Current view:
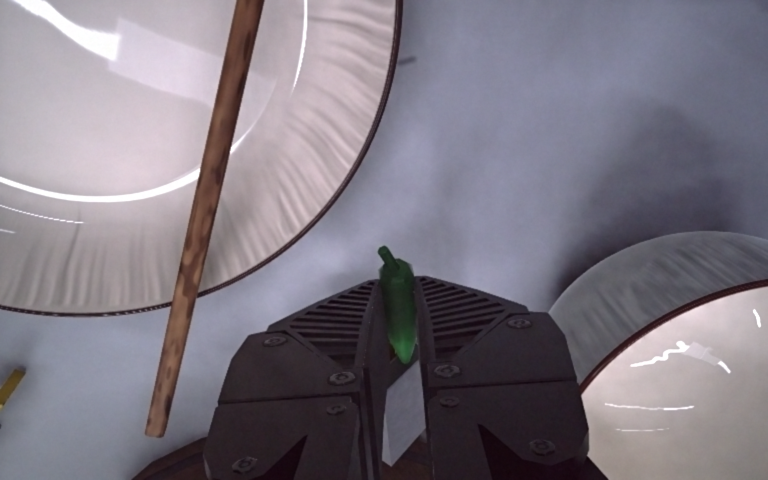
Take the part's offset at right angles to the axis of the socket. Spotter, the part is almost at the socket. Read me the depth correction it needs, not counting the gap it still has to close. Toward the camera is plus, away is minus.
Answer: -6 mm
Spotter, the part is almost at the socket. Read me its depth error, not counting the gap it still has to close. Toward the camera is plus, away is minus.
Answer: +6 mm
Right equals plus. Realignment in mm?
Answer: -9 mm
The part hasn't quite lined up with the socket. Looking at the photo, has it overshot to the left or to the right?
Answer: It has overshot to the right.
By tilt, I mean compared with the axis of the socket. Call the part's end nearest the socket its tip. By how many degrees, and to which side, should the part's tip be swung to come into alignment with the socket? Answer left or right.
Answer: 2 degrees, left
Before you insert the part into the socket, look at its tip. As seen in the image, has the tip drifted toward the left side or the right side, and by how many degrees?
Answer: The right side, 2 degrees
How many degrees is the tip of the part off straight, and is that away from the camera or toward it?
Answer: 14°, away from the camera
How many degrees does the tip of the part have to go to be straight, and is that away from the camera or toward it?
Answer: 14°, toward the camera
